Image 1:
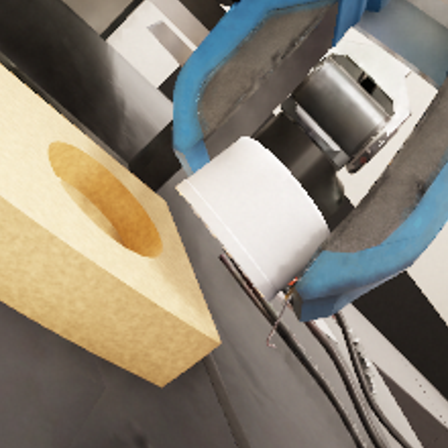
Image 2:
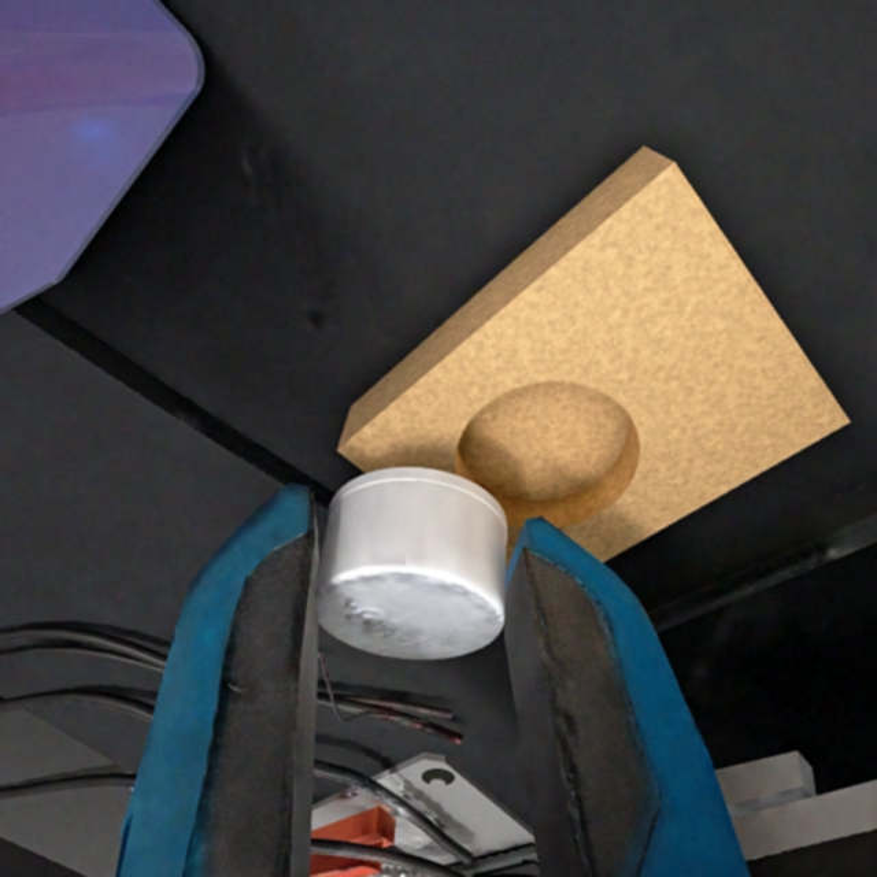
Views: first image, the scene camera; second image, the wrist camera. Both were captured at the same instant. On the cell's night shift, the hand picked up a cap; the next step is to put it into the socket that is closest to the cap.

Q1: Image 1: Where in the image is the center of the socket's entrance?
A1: (107, 197)
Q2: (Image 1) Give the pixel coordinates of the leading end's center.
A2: (221, 245)
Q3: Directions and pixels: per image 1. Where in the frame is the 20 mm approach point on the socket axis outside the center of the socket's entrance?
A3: (158, 147)
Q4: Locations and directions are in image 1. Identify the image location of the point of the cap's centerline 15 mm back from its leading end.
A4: (264, 210)
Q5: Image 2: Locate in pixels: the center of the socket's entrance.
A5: (546, 461)
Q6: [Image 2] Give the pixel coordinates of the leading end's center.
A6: (417, 524)
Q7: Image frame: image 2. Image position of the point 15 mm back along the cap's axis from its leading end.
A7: (410, 583)
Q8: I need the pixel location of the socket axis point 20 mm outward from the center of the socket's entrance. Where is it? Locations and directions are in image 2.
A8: (557, 517)
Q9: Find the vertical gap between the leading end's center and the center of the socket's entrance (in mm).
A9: 14 mm
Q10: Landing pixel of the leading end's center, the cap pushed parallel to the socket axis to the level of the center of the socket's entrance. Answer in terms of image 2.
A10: (421, 486)
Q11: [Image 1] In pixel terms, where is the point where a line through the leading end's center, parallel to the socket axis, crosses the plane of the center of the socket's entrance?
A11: (184, 277)
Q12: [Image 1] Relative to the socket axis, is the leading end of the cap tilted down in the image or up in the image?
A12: Up
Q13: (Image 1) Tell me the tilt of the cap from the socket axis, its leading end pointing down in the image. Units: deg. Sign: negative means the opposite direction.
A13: -5
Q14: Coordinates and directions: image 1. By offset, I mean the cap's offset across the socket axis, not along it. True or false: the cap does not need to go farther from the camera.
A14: True
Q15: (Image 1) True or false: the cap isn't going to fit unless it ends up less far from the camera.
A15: True
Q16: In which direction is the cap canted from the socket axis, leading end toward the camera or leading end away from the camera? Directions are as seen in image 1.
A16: Toward
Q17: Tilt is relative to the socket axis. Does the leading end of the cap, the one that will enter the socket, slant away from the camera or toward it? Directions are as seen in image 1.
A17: toward
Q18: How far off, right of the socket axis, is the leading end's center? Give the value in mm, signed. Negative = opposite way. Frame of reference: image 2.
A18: -31
